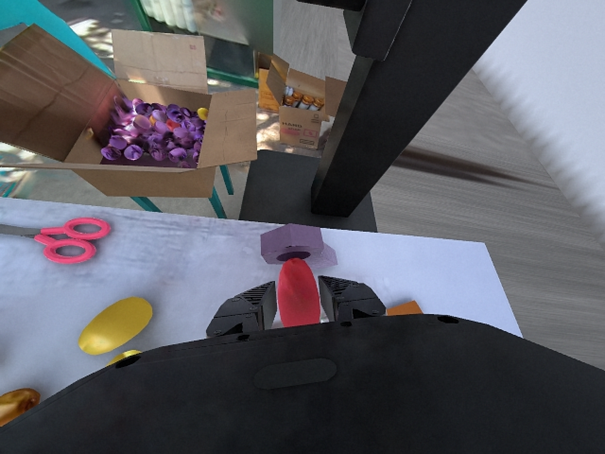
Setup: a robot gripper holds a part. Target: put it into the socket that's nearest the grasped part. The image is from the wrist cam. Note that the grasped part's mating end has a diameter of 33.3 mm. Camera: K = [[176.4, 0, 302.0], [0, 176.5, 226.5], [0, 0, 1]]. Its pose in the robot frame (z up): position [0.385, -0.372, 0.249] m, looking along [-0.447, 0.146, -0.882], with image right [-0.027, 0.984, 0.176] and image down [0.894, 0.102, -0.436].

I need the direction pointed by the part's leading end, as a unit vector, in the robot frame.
[-0.99, -0.16, -0.01]
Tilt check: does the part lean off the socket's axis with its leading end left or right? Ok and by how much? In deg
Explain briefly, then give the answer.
Leading end at (293, 258)
50 mm back along its center line: (300, 312)
If it were straight, that would be at (299, 312)
The difference has a component of 0.3 px right
At about 1.1 px/mm, that's 0.3 / 1.1 = 0.3 mm
Its back end leans asin(0.3 / 50) = 0° that way
Answer: 0°
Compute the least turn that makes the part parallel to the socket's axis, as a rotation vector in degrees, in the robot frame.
[0, 0, 0]
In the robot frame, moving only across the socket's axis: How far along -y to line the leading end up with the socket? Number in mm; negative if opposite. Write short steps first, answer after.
Move right ≈ 0.2 mm, along [-0.16, 0.97, 0.16]
Move farther from the camera ≈ -6.0 mm, along [-0.03, 0.16, -0.99]
y: 0.2 × 0.97 + -6.0 × 0.16 = -0.8 mm
Answer: 0.8
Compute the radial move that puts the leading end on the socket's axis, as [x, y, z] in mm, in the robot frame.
[0.1, -0.8, 6.0]
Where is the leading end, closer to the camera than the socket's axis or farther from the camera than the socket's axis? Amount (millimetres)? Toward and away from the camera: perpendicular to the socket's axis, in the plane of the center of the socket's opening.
Unclear from this view: somewhere between 1.0 mm closer and 14.0 mm farther. A closer look or another angle would help.
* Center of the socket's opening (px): (293, 256)
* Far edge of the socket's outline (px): (294, 261)
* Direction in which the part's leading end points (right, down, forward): [-0.14, -0.89, 0.42]
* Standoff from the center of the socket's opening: 0.6 mm
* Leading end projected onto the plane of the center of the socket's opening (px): (293, 258)
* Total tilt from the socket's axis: 1°
